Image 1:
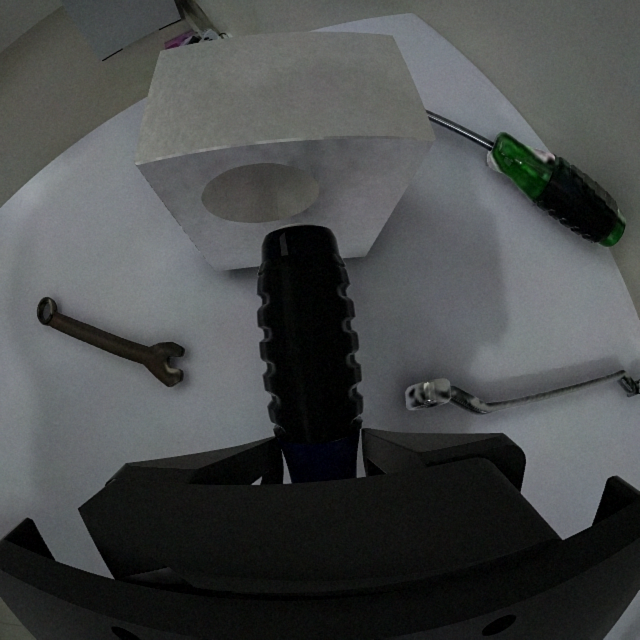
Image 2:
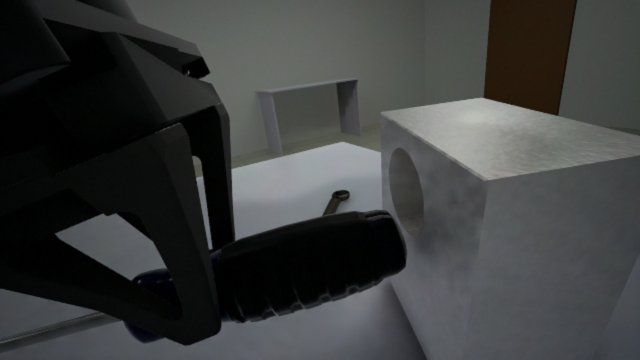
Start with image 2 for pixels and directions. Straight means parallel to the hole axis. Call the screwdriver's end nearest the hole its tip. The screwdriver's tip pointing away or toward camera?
toward

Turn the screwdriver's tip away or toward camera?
away

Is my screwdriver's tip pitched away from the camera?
No.

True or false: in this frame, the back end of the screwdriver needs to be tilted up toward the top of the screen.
True

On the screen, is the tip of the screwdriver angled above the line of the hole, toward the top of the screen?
Yes

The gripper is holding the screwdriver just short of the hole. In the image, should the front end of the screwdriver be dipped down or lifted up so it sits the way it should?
down

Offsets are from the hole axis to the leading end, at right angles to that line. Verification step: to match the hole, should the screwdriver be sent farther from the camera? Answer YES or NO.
YES

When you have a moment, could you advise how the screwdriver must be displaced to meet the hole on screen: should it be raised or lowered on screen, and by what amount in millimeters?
Raised, 19 mm

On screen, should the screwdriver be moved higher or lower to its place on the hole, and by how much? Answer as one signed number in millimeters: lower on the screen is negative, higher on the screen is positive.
+19 mm
